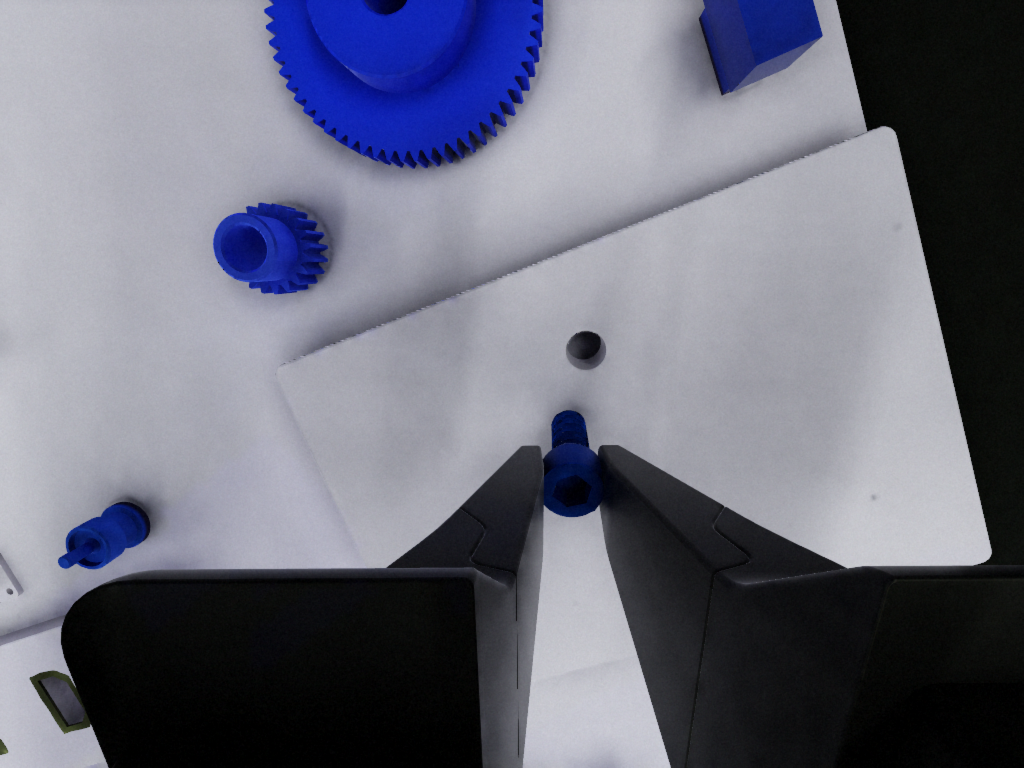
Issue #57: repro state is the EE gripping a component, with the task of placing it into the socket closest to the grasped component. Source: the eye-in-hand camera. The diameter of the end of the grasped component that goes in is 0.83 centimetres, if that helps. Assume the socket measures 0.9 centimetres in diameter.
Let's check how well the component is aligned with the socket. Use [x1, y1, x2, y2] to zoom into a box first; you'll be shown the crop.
[420, 230, 690, 500]
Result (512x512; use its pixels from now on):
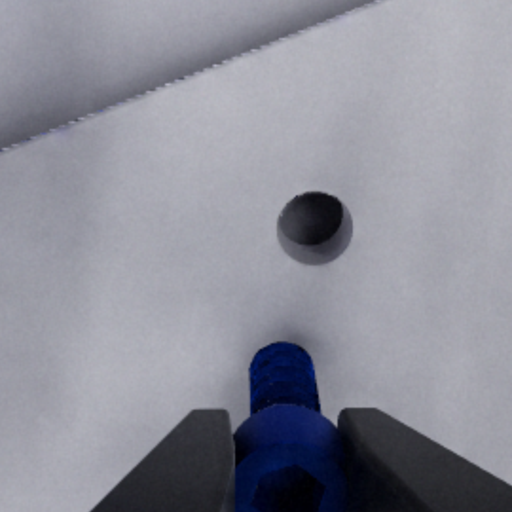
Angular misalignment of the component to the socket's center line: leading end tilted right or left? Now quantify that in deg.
1° left
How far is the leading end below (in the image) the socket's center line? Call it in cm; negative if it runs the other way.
1.80
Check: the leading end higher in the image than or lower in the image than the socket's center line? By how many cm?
1.80 cm lower
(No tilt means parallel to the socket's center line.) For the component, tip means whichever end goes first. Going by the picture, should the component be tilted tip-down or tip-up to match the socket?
tip-down
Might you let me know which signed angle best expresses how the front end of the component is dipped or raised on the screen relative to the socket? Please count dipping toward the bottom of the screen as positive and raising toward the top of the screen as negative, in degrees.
-10°
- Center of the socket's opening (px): x=314, y=228
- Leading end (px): x=281, y=368
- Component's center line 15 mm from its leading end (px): x=285, y=429
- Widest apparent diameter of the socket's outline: 74 px
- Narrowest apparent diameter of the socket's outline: 72 px
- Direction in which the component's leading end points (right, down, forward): [0.07, -0.39, 0.92]
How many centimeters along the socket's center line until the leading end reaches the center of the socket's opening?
Unclear when looking along the axis: roughly 0.00 to 0.60 cm. A side view would help.
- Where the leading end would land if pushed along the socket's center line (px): x=281, y=365
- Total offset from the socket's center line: 1.83 cm
